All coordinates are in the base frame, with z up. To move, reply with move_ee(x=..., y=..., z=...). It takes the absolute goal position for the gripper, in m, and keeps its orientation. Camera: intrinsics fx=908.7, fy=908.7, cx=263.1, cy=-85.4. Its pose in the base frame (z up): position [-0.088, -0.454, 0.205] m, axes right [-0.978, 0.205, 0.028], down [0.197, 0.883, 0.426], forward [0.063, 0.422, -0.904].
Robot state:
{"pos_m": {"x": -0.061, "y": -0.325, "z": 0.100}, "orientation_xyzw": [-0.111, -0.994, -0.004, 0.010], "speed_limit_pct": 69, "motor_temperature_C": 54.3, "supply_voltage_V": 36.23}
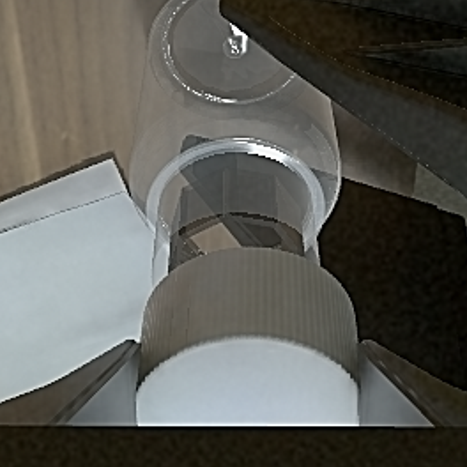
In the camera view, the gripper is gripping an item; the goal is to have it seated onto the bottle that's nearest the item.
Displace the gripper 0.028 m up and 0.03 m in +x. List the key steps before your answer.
Now at {"x": -0.061, "y": -0.325, "z": 0.100}
Move by {"x": 0.030, "y": 0.000, "z": 0.028}
x: -0.061 + 0.030 = -0.031
y: -0.325 + 0.000 = -0.325
z: 0.100 + 0.028 = 0.128
So: move_ee(x=-0.031, y=-0.325, z=0.128)

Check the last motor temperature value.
54.3 C
